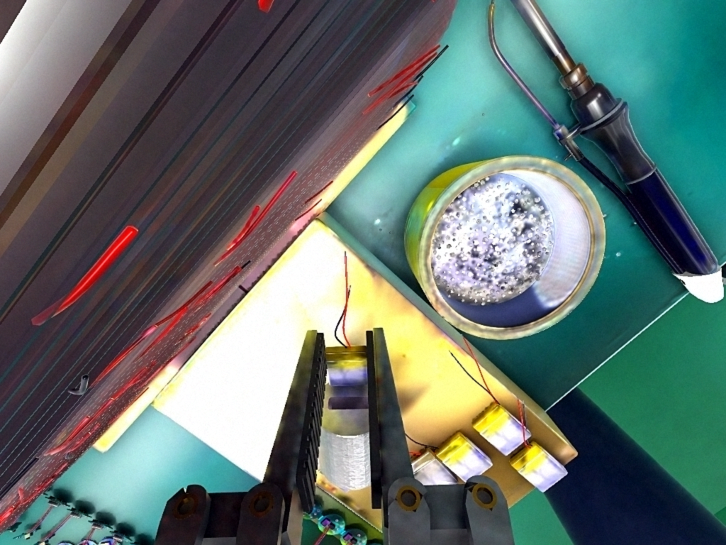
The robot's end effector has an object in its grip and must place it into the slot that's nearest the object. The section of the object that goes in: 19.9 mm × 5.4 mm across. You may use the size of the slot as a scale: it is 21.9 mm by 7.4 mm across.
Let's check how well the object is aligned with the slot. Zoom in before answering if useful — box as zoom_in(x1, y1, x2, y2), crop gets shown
zoom_in(250, 230, 450, 430)
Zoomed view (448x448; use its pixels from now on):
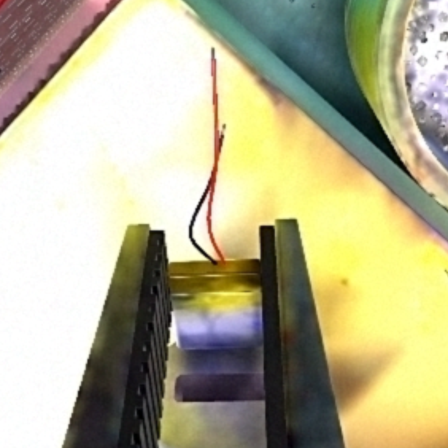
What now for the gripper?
Swing the object's back end 17° away from the viewer, pivoting on its leading end. Move the object 12 mm toward the viewer. Then push it straight in.
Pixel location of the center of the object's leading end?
[221, 339]
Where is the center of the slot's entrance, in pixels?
[226, 387]
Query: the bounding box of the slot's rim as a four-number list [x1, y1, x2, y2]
[173, 373, 277, 402]
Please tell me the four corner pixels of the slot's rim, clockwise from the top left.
[176, 375], [276, 373], [277, 400], [173, 402]
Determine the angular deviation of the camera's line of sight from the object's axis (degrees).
29
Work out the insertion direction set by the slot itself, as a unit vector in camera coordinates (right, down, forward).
[0.02, 0.89, 0.45]
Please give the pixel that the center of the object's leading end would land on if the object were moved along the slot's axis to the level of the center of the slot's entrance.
[221, 344]
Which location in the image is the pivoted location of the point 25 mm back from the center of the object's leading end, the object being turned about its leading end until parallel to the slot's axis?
[216, 250]
